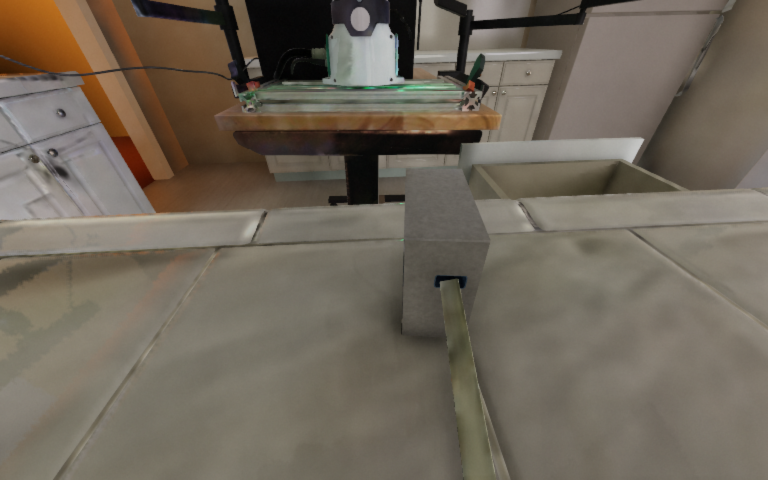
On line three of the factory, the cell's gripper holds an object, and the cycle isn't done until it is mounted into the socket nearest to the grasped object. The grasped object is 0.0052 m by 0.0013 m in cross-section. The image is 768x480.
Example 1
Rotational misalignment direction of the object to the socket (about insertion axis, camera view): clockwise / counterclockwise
counterclockwise

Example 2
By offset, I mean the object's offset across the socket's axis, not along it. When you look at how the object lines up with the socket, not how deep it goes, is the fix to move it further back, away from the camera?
Yes

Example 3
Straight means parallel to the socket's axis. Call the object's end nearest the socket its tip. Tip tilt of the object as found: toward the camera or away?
As found, the tip is tilted 5° toward the camera.
